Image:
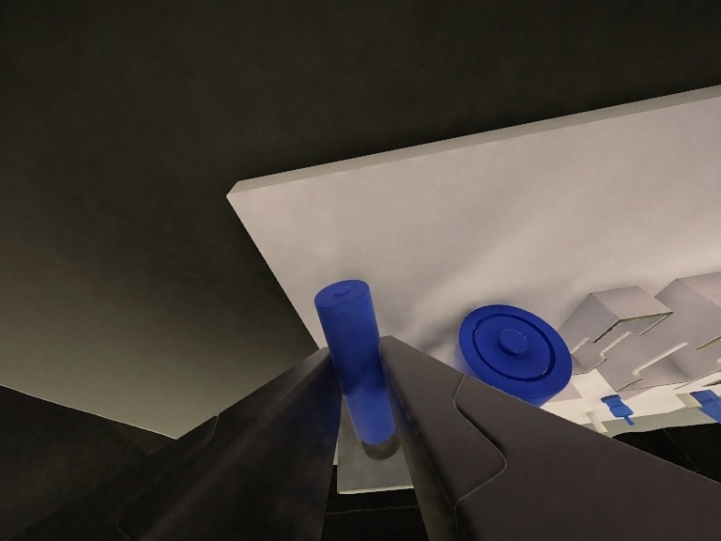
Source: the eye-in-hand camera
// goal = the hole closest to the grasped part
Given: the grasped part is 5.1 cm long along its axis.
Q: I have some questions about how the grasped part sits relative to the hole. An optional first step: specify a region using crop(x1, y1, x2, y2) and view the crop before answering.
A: crop(210, 250, 500, 540)
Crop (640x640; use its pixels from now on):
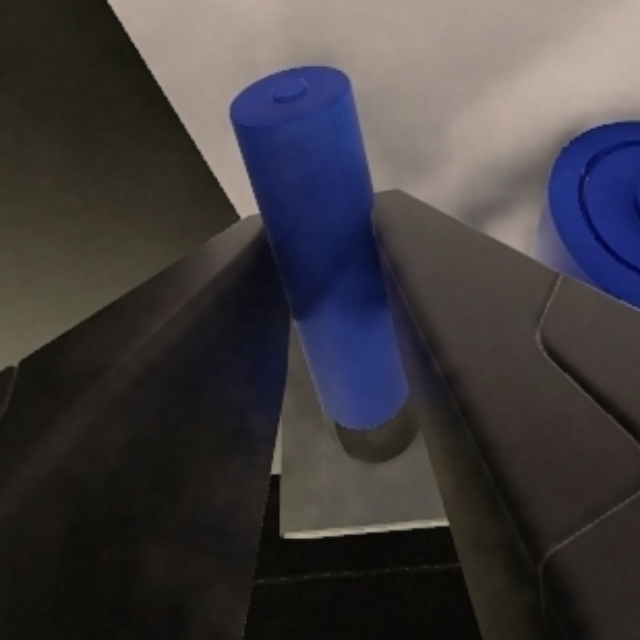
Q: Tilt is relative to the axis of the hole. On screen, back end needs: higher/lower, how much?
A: Lower, 22°
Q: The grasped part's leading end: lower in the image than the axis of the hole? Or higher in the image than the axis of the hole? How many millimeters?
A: 0 mm
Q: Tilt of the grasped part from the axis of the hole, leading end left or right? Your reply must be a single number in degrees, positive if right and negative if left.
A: +2
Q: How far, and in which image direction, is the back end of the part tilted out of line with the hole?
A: 2° to the left
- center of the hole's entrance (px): (371, 395)
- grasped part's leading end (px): (364, 379)
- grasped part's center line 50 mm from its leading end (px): (288, 91)
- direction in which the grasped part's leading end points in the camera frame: [0.20, 0.91, 0.36]
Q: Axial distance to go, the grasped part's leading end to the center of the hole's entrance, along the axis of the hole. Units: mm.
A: Unclear from nearly end-on: about 6 to 17 mm. A side view would help.
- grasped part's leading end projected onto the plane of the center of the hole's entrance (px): (372, 394)
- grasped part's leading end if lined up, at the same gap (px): (363, 380)
